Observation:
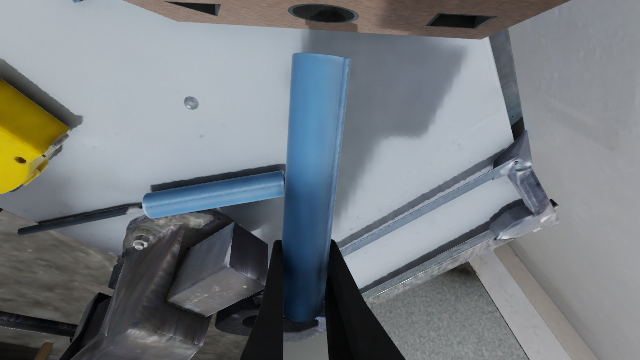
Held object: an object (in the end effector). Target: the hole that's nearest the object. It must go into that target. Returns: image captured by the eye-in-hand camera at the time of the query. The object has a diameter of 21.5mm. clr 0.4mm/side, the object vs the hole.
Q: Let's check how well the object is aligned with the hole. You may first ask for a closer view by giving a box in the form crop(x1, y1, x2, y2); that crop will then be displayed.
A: crop(210, 0, 530, 320)
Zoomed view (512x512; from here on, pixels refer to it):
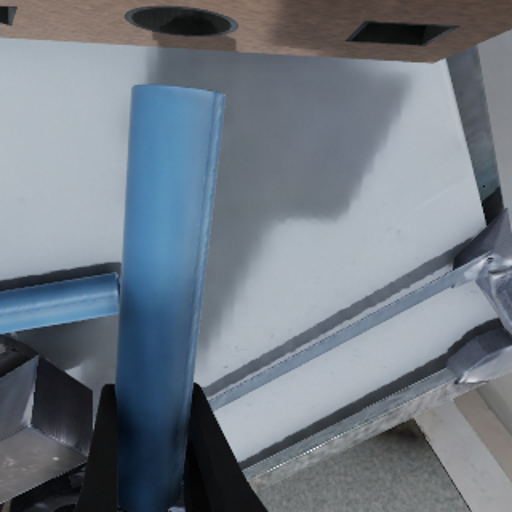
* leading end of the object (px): [178, 91]
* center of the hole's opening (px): [181, 22]
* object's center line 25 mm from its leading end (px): [169, 202]
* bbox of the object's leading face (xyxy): [131, 83, 225, 97]
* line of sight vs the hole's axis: 77°
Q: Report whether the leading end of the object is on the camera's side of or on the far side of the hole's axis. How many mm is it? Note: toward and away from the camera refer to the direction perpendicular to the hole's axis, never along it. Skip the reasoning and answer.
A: 3.1 mm to the camera's side
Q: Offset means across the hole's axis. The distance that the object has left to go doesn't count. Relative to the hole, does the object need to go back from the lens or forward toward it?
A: Back from the lens, 3.1 mm.
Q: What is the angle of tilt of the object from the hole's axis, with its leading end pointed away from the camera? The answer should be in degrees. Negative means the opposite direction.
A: 0
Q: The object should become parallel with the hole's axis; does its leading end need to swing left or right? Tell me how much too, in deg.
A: 1° left
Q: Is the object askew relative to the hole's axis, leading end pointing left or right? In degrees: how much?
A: 1° right
